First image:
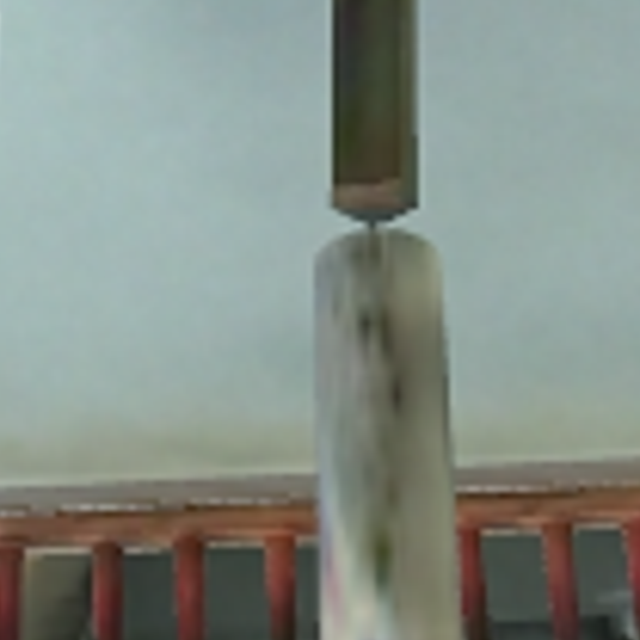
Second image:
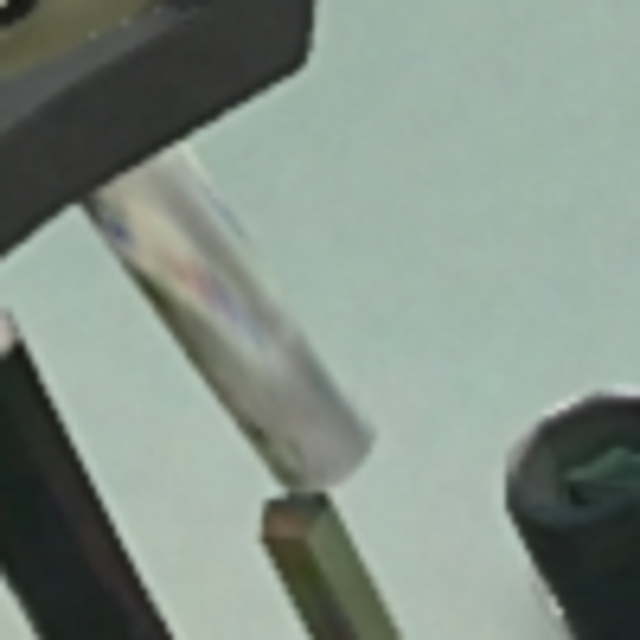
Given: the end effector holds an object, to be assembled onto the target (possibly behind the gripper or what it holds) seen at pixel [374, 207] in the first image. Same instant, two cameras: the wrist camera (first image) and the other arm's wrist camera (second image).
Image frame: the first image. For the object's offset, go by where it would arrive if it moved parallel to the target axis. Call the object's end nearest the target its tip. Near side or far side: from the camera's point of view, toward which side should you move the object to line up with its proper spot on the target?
Near side

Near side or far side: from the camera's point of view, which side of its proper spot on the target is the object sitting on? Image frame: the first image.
Far side

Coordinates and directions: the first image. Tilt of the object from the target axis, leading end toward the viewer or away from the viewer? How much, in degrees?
Away, 7°

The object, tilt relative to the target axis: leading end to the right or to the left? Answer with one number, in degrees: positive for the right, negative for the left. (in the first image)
0

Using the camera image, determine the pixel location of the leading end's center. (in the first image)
(378, 264)

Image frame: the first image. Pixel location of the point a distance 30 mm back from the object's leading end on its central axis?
(388, 554)

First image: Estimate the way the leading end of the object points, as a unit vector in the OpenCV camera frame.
[-0.04, -0.92, 0.40]

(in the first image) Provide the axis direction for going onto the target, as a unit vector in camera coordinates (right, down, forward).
[-0.04, -0.96, 0.27]

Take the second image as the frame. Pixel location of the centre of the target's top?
(290, 510)

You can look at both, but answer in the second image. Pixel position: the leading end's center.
(323, 450)

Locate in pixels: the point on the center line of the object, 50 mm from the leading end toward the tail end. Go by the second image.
(102, 130)

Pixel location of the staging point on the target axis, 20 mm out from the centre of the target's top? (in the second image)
(221, 375)

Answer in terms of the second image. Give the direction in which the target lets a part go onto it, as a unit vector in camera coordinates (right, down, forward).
[0.42, 0.71, 0.57]

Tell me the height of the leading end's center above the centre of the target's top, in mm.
2 mm

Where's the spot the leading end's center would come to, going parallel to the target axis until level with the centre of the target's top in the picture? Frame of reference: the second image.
(331, 465)

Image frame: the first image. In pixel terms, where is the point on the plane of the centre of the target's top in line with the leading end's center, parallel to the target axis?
(377, 242)

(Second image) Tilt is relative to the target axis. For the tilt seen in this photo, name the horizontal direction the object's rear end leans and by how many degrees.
Left, 6°

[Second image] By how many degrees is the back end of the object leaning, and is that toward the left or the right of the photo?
6°, toward the left.
